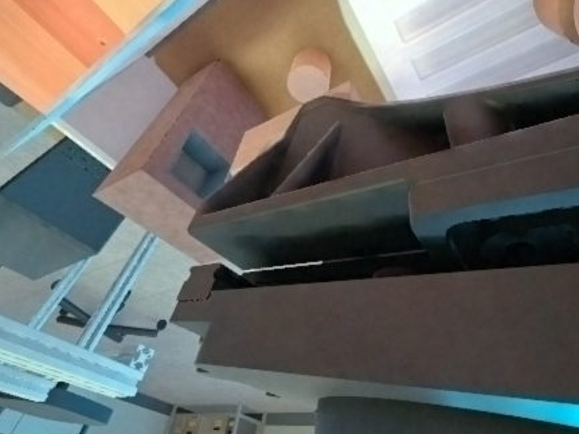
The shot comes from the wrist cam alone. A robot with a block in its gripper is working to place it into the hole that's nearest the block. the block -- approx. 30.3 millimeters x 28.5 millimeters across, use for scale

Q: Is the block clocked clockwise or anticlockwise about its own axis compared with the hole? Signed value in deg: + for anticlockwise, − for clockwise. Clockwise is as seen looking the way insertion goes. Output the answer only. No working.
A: -0.4
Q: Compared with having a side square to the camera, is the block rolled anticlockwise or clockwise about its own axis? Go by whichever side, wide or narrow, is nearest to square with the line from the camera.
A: anticlockwise
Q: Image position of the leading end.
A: (255, 169)
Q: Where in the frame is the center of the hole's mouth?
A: (203, 168)
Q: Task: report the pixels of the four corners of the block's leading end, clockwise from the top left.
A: (244, 131), (276, 166), (266, 208), (228, 172)
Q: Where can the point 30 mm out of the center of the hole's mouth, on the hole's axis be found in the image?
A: (244, 149)
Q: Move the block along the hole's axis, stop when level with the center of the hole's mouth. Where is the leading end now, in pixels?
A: (210, 188)
